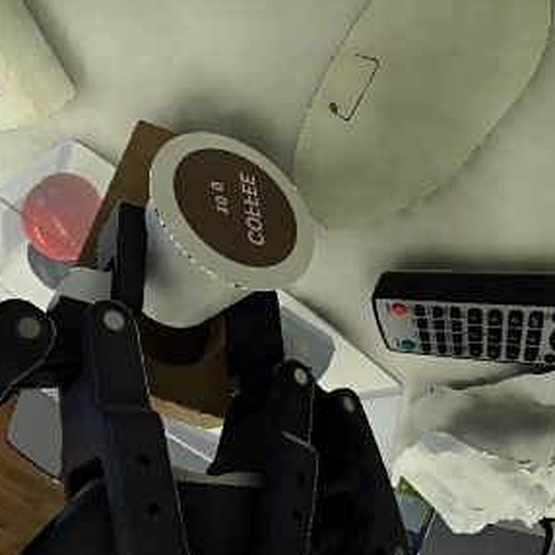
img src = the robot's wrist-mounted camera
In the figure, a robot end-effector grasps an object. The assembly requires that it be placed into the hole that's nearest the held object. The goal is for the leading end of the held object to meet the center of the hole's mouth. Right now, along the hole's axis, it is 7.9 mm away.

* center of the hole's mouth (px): (177, 306)
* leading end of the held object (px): (172, 277)
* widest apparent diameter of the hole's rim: 119 px
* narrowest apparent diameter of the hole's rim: 109 px
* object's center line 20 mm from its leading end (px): (198, 249)
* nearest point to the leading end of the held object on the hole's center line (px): (183, 299)
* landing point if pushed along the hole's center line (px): (166, 285)
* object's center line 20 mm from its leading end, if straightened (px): (188, 253)
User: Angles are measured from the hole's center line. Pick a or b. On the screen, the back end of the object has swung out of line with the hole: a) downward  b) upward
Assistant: b
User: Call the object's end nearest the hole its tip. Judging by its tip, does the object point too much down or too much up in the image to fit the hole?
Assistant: down
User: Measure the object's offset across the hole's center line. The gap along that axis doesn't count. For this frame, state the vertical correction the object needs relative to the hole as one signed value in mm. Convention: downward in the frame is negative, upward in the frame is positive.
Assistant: -7.5 mm
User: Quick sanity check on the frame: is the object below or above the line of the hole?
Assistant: Above
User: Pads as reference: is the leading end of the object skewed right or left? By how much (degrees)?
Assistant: right, 4 deg
